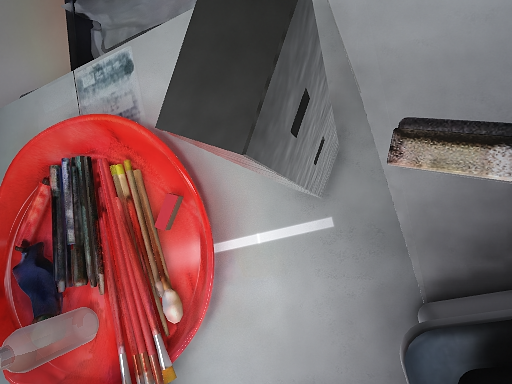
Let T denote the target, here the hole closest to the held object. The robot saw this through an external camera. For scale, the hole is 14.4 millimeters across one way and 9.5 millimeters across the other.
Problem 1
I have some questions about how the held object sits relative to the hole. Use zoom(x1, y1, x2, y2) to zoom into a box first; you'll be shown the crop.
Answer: zoom(212, 0, 512, 300)
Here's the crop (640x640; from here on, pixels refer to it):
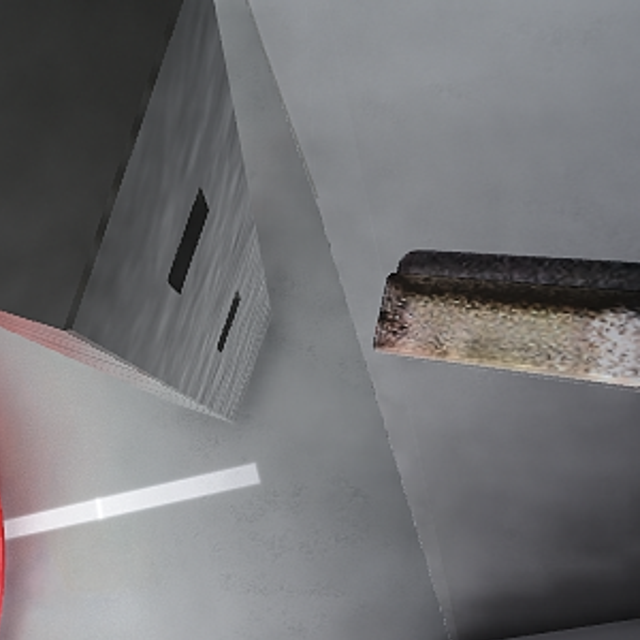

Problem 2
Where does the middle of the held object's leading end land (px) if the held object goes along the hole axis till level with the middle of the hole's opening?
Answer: (187, 256)

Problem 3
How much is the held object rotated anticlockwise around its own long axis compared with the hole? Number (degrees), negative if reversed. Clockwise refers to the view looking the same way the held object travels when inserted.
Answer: +1.8

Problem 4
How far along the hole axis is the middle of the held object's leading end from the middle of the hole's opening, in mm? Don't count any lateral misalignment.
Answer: 28.6 mm

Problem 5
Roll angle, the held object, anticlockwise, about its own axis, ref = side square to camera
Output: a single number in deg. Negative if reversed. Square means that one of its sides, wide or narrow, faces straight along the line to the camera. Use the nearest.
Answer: -12.9

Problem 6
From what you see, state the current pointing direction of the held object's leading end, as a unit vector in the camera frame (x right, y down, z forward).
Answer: [-0.87, -0.19, 0.46]

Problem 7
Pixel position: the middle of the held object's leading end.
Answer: (383, 306)

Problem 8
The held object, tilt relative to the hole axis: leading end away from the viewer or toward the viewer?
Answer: Away

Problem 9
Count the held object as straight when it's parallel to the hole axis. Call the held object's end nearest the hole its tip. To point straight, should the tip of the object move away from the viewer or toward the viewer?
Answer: toward

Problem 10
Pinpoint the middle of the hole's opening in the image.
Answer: (189, 243)

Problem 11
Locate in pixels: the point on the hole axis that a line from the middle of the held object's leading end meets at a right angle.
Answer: (388, 292)

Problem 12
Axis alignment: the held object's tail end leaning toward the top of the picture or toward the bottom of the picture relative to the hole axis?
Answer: Up

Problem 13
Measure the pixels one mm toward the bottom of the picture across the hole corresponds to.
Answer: 7.0

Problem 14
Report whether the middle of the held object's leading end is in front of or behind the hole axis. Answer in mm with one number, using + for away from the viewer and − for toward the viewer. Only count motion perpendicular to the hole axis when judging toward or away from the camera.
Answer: +0.9
